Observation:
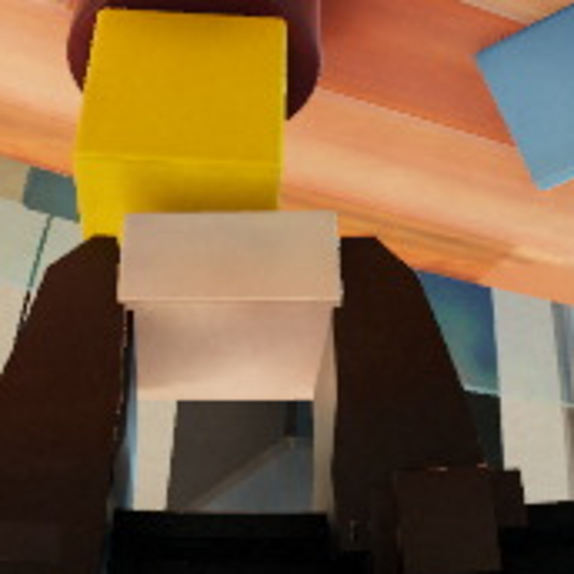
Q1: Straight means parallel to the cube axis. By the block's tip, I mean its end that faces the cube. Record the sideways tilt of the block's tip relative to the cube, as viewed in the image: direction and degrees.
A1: Left, 3°

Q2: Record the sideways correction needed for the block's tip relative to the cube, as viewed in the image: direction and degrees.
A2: Right, 3°

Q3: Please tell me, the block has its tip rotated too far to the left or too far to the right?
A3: Too far to the left.

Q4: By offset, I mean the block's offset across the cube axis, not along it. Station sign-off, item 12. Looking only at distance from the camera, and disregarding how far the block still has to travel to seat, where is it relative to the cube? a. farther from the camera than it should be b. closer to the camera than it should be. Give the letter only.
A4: a

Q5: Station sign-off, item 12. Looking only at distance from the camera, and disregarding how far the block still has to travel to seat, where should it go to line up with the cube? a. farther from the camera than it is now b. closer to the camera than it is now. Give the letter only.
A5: b

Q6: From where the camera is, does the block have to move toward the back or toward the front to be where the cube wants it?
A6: front

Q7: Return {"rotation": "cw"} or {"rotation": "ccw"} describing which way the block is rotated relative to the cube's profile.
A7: {"rotation": "ccw"}

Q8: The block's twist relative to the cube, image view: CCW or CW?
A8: CCW

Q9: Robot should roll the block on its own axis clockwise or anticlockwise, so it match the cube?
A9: clockwise

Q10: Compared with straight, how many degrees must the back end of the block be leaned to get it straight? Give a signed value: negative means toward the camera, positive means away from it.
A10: +3°

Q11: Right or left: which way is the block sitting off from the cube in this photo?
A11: right

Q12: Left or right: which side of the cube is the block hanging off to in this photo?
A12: right
